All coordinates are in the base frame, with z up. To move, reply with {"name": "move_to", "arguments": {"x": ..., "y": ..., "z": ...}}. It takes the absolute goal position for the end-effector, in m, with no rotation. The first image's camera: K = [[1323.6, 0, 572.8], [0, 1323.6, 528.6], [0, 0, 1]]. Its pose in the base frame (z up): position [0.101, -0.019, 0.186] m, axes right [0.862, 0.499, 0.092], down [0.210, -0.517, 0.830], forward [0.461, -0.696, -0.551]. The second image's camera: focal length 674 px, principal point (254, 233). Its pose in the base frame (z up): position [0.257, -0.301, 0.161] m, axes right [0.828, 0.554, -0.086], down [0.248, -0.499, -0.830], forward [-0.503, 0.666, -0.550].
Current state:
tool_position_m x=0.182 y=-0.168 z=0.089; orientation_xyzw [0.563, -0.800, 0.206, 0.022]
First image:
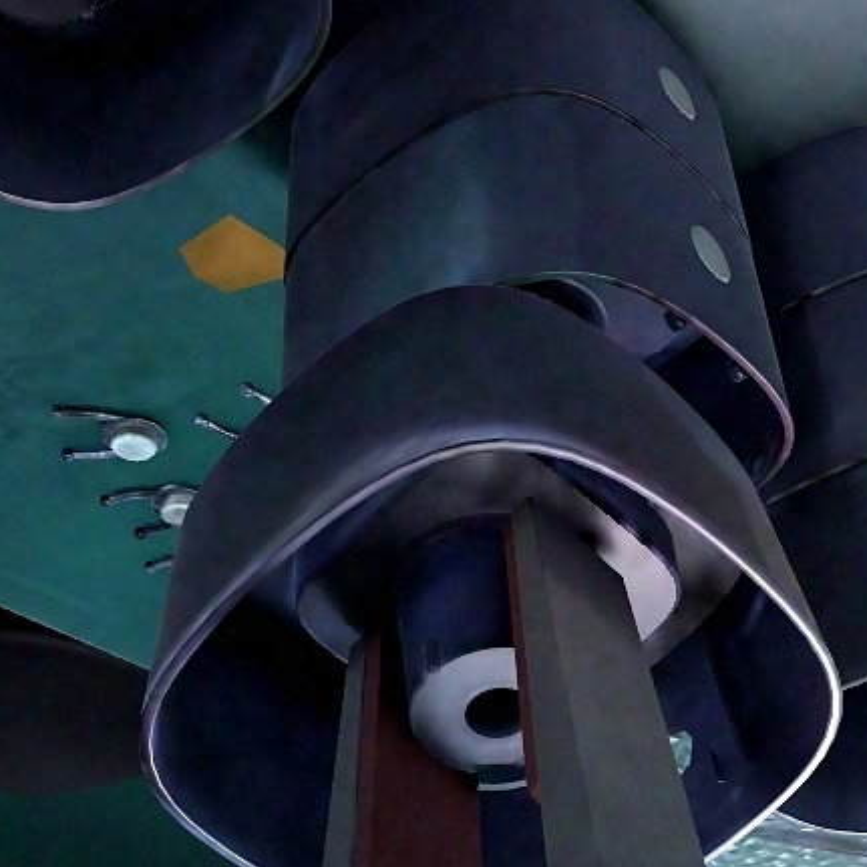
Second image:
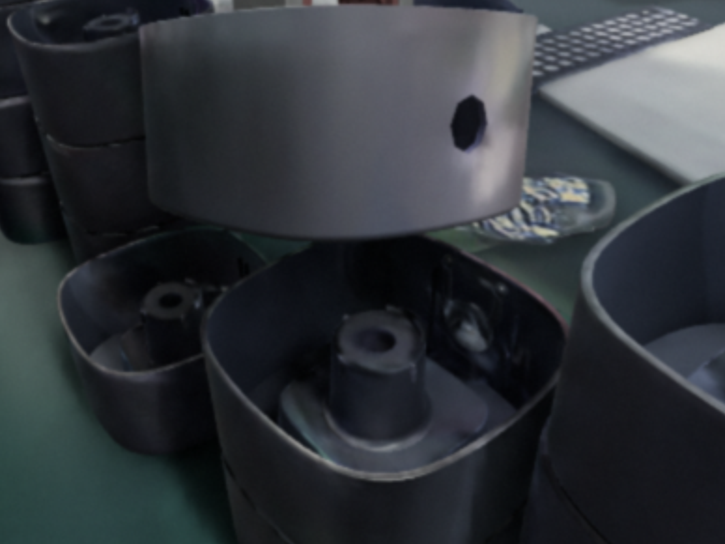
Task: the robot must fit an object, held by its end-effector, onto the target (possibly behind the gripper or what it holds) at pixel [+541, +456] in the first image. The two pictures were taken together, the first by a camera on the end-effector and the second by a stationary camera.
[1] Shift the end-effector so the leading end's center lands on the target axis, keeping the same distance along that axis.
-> {"name": "move_to", "arguments": {"x": 0.200, "y": -0.175, "z": 0.089}}

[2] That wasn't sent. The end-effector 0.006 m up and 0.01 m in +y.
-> {"name": "move_to", "arguments": {"x": 0.182, "y": -0.158, "z": 0.095}}

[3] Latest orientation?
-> [0.563, -0.800, 0.206, 0.022]
